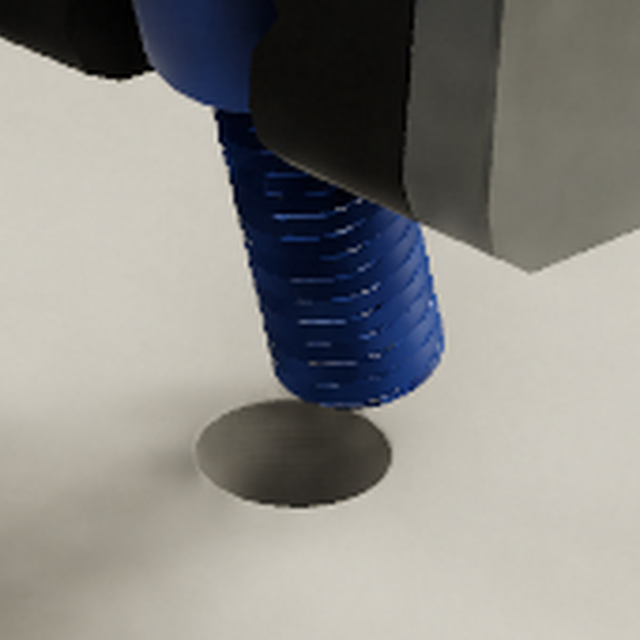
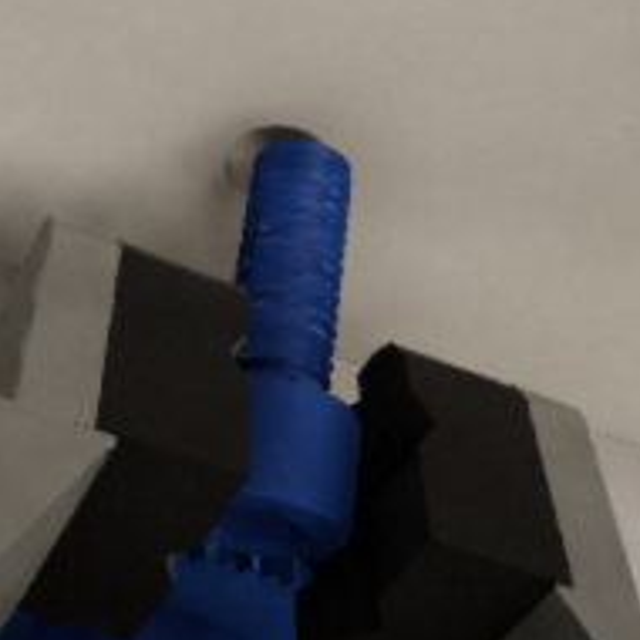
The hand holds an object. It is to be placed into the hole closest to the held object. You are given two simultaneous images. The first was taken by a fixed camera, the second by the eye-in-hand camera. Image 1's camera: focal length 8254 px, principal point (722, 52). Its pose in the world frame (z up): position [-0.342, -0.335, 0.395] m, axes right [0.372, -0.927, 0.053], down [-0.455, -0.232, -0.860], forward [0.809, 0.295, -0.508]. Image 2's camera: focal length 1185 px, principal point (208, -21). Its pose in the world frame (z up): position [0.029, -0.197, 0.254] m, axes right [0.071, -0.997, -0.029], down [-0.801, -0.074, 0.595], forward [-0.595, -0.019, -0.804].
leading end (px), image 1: (360, 357)
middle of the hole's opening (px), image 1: (293, 451)
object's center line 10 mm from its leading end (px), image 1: (323, 197)
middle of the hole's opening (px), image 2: (276, 165)
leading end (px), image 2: (303, 168)
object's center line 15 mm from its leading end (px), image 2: (279, 339)
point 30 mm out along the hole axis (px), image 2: (284, 493)
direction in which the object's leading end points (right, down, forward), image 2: [0.17, -0.74, 0.65]
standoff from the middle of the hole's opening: 3.7 mm
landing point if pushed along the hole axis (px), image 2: (301, 137)
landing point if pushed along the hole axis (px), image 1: (358, 422)
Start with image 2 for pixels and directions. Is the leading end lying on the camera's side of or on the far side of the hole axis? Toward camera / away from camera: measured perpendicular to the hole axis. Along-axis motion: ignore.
camera's side
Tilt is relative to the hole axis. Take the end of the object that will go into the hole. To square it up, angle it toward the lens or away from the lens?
Away from the lens
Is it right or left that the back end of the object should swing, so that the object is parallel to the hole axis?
right
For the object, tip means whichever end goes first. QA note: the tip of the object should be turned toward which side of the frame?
Left
